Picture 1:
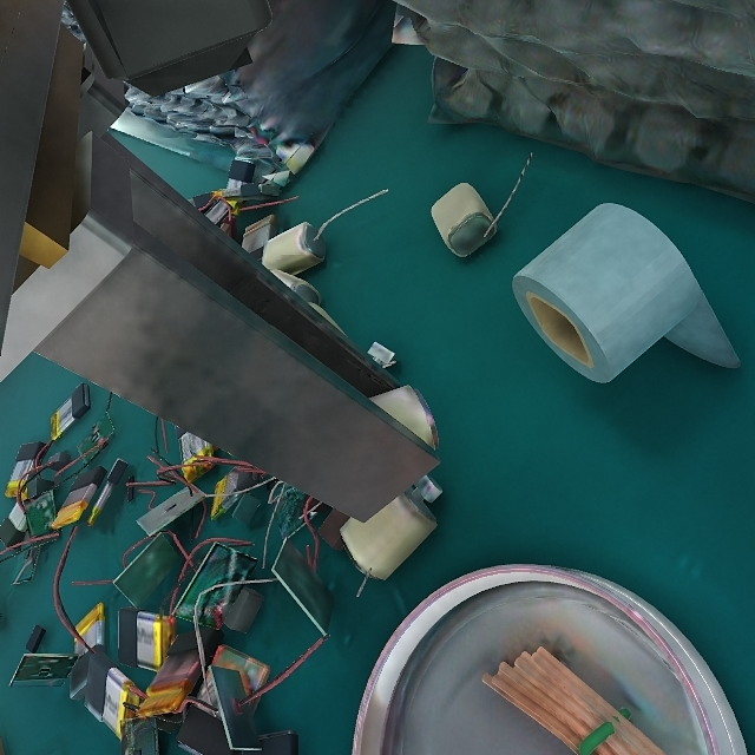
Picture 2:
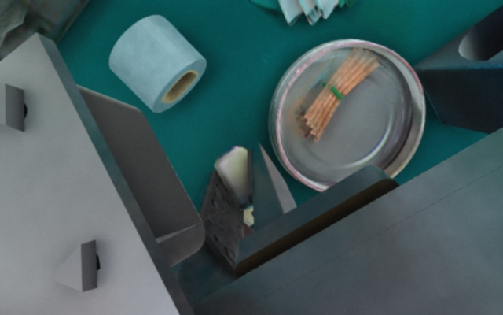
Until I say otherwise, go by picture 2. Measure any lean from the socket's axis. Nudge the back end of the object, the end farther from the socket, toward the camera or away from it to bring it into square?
Away from it
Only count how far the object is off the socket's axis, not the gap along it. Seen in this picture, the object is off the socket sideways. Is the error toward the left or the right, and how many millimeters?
Toward the left, 5.8 mm
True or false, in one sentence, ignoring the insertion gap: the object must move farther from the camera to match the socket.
False, it must not move farther from the camera.
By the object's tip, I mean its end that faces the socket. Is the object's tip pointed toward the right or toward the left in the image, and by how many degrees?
Toward the right, 14°
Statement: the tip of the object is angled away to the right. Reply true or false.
true
